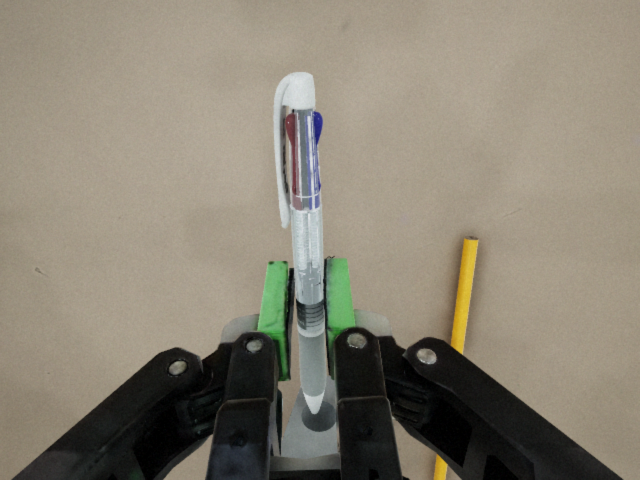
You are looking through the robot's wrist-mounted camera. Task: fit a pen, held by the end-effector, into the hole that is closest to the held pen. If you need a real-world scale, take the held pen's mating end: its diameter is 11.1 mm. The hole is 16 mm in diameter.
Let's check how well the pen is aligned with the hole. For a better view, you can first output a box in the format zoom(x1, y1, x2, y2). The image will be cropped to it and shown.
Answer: zoom(260, 350, 360, 450)
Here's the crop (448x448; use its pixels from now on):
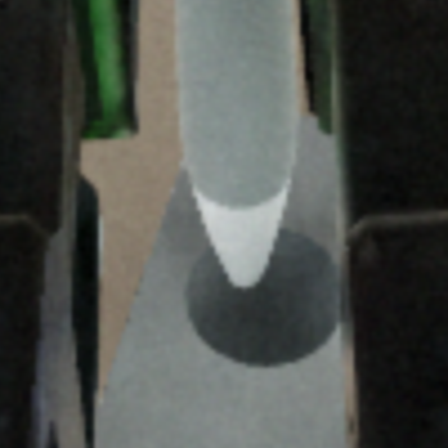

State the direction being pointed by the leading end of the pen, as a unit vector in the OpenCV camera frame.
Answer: [0.02, 0.85, 0.52]

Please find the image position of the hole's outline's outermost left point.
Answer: [185, 295]

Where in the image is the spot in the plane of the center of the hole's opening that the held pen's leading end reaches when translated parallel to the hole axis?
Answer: [245, 280]

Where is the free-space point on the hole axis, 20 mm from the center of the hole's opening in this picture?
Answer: [264, 159]

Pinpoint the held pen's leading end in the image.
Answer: [244, 274]

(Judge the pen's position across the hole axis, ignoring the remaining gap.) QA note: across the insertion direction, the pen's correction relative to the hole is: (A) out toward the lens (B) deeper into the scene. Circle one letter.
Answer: A

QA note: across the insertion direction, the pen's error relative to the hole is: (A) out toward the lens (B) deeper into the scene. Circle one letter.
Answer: B

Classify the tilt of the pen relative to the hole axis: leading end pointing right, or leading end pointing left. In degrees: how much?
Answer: right, 0.9°

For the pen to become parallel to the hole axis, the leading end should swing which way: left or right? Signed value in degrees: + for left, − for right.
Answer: 0.9

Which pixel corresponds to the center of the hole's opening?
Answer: [265, 294]
